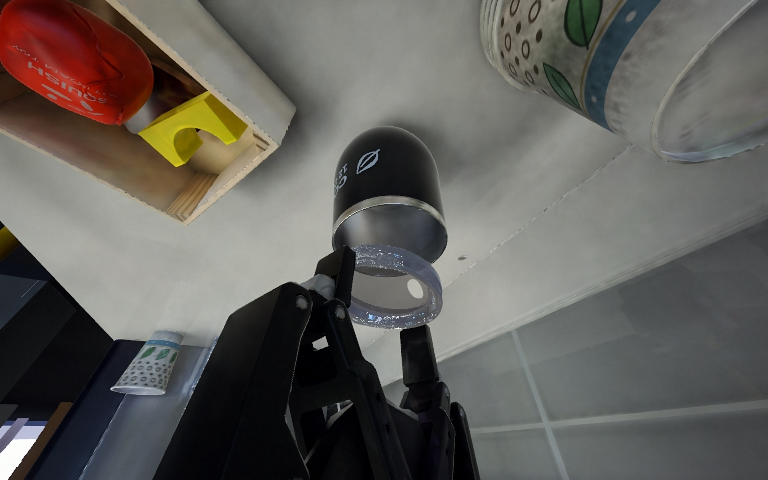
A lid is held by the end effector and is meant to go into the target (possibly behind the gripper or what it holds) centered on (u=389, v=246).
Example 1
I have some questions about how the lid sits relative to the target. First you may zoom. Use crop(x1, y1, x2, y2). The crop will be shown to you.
crop(260, 110, 470, 320)
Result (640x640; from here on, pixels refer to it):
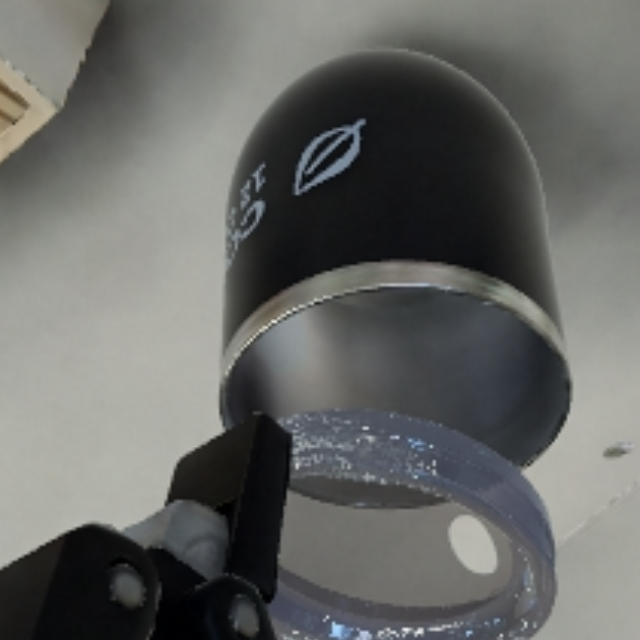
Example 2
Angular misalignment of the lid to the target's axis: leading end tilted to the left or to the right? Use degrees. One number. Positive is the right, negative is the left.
11
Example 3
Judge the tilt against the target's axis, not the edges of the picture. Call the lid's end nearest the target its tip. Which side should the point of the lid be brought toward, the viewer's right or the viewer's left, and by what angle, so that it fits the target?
The viewer's left, 11°
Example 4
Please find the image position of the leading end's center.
x=379, y=520
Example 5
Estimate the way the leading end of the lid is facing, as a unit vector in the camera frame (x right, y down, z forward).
[0.17, -0.71, 0.69]
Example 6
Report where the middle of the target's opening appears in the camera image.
x=395, y=416
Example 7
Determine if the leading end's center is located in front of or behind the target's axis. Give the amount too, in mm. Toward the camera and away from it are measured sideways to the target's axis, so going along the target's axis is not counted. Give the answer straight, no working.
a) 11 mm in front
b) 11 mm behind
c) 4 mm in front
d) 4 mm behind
b
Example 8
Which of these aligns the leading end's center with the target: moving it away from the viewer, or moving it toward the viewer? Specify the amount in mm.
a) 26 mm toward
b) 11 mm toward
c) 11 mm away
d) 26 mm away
b
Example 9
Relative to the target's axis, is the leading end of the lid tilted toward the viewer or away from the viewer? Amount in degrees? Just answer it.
away, 4°
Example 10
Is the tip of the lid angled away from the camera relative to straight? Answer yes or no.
yes
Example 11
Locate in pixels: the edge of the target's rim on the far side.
x=398, y=507
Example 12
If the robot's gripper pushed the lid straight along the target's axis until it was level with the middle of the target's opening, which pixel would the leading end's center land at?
x=376, y=445
